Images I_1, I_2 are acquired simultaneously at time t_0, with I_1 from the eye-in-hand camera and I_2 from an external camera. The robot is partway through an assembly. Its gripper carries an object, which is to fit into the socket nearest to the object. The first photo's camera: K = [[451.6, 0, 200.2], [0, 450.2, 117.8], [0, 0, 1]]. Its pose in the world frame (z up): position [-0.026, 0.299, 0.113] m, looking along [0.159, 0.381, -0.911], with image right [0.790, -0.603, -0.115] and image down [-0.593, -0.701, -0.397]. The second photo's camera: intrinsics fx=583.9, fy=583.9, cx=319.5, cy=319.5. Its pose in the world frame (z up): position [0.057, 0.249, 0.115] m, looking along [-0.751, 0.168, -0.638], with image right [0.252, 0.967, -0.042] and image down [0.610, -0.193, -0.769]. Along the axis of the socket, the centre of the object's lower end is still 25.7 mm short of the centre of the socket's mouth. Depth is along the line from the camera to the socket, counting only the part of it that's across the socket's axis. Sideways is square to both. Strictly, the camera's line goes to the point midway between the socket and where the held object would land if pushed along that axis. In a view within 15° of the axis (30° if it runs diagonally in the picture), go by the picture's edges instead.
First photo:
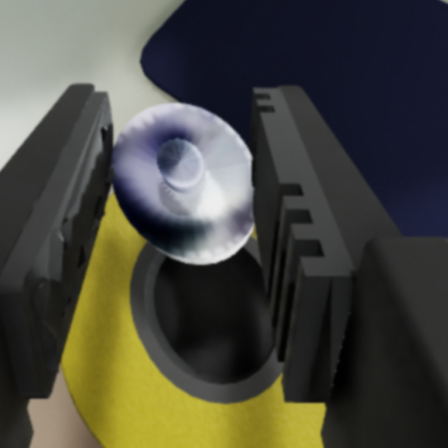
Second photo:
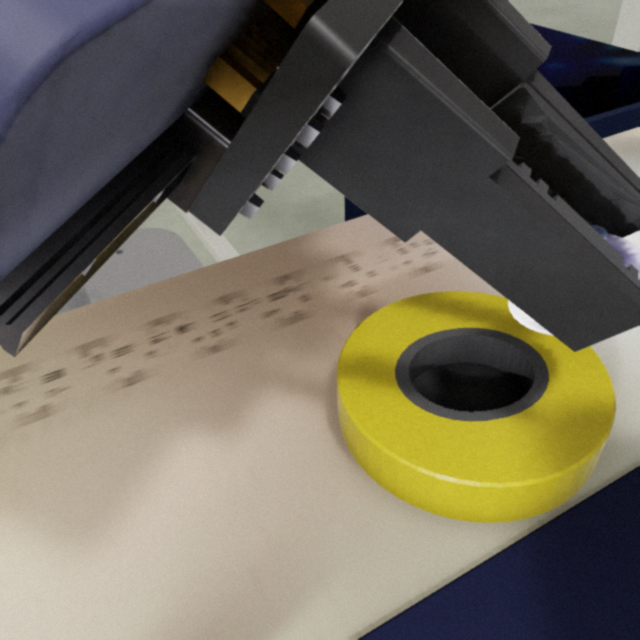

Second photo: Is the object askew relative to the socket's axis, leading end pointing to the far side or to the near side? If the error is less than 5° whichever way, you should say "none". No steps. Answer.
Far side

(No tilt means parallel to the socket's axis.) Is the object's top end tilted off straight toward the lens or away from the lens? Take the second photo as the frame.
Toward the lens, 6 degrees.

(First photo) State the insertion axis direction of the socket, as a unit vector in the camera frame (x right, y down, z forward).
[0.11, 0.40, 0.91]

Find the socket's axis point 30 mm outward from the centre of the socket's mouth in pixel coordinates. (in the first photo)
(189,297)

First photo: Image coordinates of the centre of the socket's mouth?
(209,302)

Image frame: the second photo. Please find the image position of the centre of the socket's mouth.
(471,370)

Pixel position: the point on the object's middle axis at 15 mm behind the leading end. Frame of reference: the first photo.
(186,172)

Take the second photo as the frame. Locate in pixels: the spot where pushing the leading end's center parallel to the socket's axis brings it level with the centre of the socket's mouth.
(544,385)

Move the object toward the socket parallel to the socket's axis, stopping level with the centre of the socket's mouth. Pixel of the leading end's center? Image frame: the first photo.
(205,220)

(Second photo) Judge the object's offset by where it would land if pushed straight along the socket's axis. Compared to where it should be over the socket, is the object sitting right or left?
right

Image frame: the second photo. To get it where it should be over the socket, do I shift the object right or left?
left

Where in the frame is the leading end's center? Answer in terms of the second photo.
(569,298)

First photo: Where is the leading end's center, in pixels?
(189,190)

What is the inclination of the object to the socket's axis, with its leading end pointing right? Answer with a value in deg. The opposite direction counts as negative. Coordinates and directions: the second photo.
5

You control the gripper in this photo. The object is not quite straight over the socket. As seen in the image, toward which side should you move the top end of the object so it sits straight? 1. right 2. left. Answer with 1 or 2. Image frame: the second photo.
1

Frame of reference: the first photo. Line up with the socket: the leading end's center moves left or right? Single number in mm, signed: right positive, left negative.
0.8

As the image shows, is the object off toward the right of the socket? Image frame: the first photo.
No

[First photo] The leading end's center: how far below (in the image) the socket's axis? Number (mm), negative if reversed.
-16.8

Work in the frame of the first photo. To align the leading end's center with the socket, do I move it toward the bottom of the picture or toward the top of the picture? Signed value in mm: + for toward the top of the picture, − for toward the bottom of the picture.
-16.8
